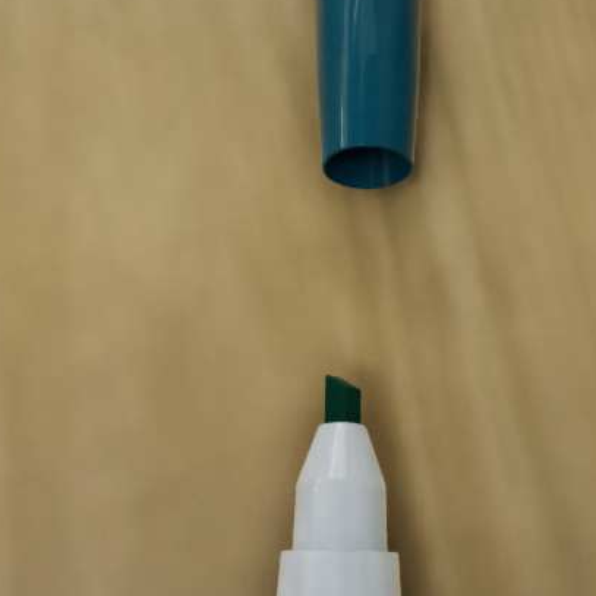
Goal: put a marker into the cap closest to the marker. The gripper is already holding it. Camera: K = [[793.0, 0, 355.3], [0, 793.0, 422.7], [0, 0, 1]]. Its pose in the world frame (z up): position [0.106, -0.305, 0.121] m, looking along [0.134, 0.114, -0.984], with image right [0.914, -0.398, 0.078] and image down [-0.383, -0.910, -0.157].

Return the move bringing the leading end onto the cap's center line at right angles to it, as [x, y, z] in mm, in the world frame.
[3.8, -1.7, -3.2]

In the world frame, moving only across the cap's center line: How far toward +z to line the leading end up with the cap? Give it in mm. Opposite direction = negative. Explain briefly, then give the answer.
Move to the right ≈ 4.0 mm, along [0.91, -0.40, 0.07]
Move further from the camera ≈ 3.5 mm, along [0.06, -0.04, -1.00]
z: 4.0 × 0.07 + 3.5 × -1.0 = -3.2 mm
So: -3.2

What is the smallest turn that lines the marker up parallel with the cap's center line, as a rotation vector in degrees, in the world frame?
[1, 0, 1]

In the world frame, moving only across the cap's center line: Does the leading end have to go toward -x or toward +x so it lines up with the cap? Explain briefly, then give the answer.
Move to the right ≈ 4.0 mm, along [0.91, -0.40, 0.07]
Move further from the camera ≈ 3.5 mm, along [0.06, -0.04, -1.00]
x: 4.0 × 0.91 + 3.5 × 0.06 = 3.8 mm
So: +x

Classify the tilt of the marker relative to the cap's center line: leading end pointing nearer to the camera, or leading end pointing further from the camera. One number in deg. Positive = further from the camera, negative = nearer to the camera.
1

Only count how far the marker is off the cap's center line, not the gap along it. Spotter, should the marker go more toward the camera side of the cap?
No

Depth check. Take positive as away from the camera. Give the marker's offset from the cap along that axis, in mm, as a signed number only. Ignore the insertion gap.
-3.5

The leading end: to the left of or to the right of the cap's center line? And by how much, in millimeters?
4.0 mm left

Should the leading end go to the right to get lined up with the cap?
yes

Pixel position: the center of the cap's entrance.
(367, 168)

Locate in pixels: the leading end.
(339, 374)

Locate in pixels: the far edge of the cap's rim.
(366, 188)

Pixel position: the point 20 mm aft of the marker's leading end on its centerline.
(336, 518)

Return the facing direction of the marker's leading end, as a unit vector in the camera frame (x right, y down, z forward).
[0.02, -0.98, 0.19]

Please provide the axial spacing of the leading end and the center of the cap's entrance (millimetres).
32.7

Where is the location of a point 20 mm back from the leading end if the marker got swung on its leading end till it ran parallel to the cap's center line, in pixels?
(338, 518)

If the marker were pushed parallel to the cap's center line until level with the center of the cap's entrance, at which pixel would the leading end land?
(340, 156)
